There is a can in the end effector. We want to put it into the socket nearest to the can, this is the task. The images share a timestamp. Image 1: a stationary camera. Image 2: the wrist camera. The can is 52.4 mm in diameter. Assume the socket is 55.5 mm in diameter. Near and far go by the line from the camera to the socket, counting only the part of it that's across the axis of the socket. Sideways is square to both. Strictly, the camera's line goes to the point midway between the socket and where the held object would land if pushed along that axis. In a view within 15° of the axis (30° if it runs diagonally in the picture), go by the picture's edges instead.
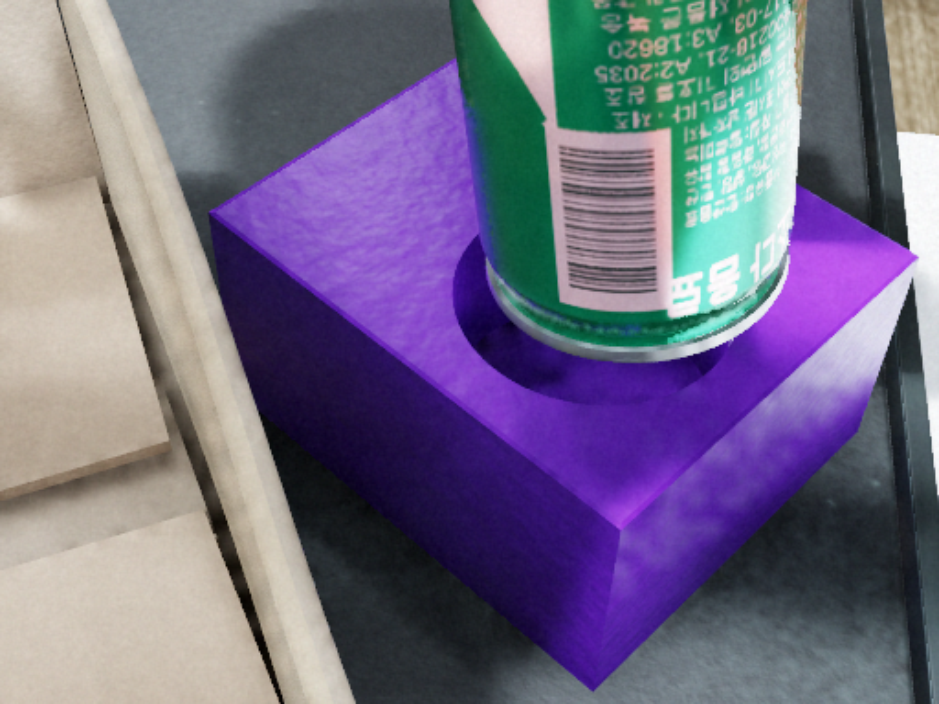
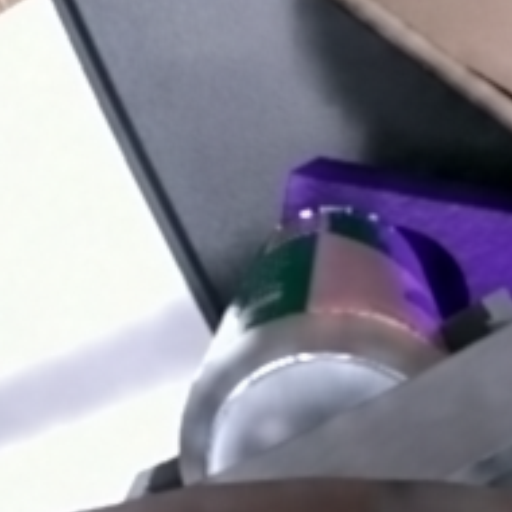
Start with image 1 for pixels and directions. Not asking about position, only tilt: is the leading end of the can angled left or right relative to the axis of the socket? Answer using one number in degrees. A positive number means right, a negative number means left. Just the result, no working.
7.8
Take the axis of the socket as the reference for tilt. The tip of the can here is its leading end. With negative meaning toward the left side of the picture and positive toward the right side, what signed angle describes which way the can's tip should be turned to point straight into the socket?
-7.8°
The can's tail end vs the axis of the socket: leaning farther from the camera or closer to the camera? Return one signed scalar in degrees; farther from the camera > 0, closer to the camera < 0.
3.2
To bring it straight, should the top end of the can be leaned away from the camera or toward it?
Lean it 3.2 degrees toward the camera.
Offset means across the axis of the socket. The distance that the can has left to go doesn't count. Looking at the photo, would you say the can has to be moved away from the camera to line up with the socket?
Yes
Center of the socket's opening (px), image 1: (595, 293)
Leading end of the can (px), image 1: (635, 258)
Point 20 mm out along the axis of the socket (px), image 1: (604, 219)
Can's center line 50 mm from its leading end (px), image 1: (626, 6)
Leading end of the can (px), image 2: (335, 291)
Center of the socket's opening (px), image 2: (385, 307)
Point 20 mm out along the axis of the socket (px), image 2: (378, 323)
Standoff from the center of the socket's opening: 26.4 mm
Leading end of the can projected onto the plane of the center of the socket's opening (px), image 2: (348, 272)
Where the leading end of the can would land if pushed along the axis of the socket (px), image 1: (620, 358)
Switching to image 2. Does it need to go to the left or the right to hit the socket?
right
